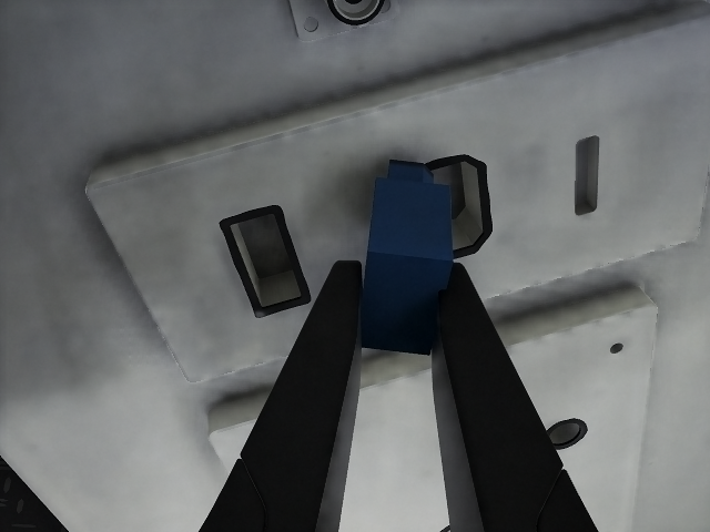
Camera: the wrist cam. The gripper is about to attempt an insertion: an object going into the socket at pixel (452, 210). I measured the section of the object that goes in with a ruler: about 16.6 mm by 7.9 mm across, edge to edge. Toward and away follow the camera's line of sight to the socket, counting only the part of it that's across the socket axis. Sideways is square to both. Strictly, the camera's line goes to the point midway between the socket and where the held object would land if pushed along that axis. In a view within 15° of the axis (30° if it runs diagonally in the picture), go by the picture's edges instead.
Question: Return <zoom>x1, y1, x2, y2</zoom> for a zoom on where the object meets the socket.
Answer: <zoom>260, 70, 590, 400</zoom>
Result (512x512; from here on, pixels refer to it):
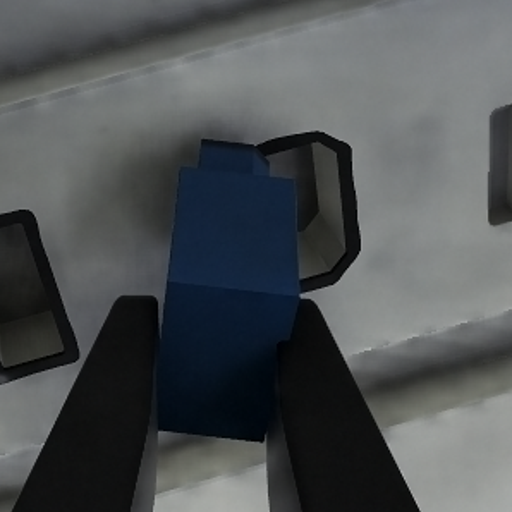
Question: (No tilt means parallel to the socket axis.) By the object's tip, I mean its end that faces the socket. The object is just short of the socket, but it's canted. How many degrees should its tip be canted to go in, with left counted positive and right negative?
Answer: +18°
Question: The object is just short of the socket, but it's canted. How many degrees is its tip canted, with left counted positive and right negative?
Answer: -18°
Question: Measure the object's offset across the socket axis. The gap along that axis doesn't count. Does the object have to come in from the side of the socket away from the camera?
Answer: No
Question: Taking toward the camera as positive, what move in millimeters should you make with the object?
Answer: -9 mm
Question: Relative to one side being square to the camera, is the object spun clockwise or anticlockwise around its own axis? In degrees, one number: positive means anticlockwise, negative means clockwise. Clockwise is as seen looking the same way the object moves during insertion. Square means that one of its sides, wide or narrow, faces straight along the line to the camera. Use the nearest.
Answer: -5
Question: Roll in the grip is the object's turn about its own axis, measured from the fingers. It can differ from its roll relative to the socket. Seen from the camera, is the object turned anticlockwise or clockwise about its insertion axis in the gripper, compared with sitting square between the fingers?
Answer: Clockwise
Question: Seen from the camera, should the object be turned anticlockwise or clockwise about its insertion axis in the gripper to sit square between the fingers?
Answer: Anticlockwise
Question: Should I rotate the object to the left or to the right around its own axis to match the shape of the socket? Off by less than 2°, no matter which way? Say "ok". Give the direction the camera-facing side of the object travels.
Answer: Left
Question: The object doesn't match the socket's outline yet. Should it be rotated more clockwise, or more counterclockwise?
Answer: It should be rotated more counterclockwise.
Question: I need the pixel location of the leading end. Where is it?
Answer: (227, 201)
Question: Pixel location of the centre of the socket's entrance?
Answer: (298, 218)
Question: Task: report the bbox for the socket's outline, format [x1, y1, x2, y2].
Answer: [241, 135, 350, 294]
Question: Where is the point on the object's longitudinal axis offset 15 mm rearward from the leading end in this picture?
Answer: (222, 287)
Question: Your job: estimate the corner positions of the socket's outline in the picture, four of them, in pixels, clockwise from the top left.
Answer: (241, 162), (337, 135), (350, 269), (262, 294)
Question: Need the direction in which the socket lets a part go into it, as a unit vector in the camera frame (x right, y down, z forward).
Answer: [-0.19, -0.56, 0.80]
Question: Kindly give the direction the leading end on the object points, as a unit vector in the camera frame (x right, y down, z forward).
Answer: [0.09, -0.68, 0.72]
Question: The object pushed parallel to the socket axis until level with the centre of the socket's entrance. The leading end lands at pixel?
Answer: (220, 189)
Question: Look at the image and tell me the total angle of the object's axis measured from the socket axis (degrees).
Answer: 18
